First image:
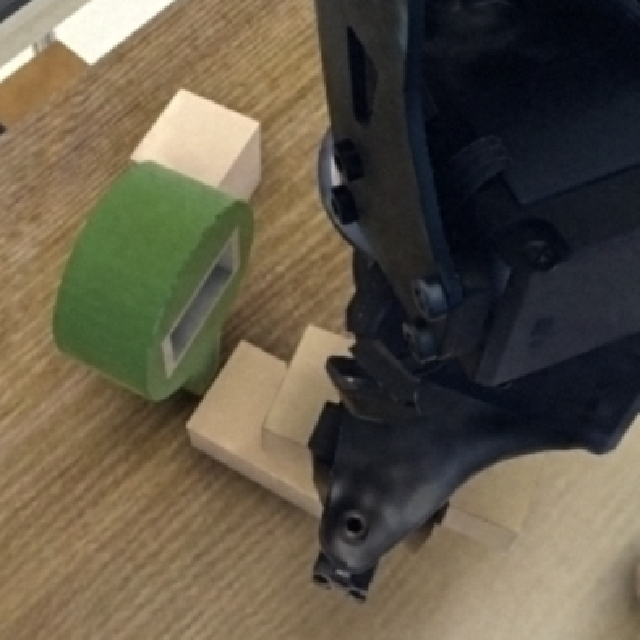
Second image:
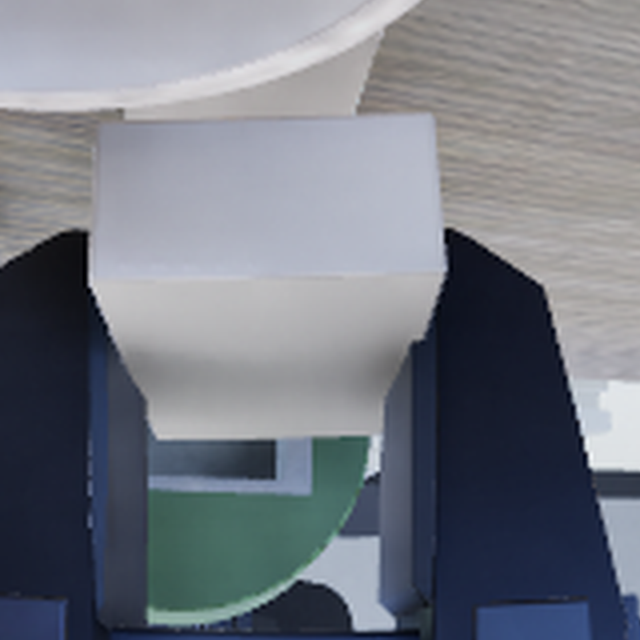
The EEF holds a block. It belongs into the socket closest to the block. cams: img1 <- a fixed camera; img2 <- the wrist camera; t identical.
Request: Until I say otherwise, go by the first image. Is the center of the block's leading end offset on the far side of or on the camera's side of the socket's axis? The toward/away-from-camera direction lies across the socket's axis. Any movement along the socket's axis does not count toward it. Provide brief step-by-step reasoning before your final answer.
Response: The first image: leading end at (284, 386), socket at (202, 302)
The second image: leading end at (273, 381), socket at (181, 422)
Let g be the gap along the axis, d the offset away from the first image's camera, and s the offset downward in the first image
s ≈ 10.0 mm
In the first image it looks 26.4 mm out along the axis: 0.96 g + 0.27 d = 26.4
In the second image it looks 5.6 mm out along the axis: 0.23 g + 0.89 d + 0.39 s = 5.6
Solving: g = 29.1 mm, d = -5.6 mm
Answer: camera's side
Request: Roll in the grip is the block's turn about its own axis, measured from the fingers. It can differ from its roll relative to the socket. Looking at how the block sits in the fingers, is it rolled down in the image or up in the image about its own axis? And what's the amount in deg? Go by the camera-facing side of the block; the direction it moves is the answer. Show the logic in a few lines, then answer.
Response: Across its leading end, its midline runs from (260, 439) to (307, 335)
Square in the fingers, that would run from (260, 439) to (307, 336)
So it's rolled about 1° down in the image
Answer: down, 1°
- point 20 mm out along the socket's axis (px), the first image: (272, 335)
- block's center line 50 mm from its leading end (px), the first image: (490, 467)
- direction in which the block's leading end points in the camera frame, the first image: [-0.89, -0.33, 0.32]
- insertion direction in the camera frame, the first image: [-0.85, -0.40, 0.35]
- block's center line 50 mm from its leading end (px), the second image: (265, 238)
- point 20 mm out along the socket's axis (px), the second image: (182, 388)
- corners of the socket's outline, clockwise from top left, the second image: (79, 364), (287, 373), (286, 480), (72, 471)
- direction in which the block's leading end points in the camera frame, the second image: [0.07, 0.50, 0.86]
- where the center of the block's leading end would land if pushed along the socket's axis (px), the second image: (258, 431)
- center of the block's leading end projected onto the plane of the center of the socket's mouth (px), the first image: (180, 335)
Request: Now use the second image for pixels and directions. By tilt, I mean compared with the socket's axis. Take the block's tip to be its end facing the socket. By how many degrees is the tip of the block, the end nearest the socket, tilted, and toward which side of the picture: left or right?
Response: 5° to the right
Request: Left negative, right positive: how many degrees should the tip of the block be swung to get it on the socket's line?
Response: -5°
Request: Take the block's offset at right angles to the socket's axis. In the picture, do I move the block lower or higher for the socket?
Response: Move it higher in the picture.
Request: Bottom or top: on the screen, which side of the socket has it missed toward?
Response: bottom
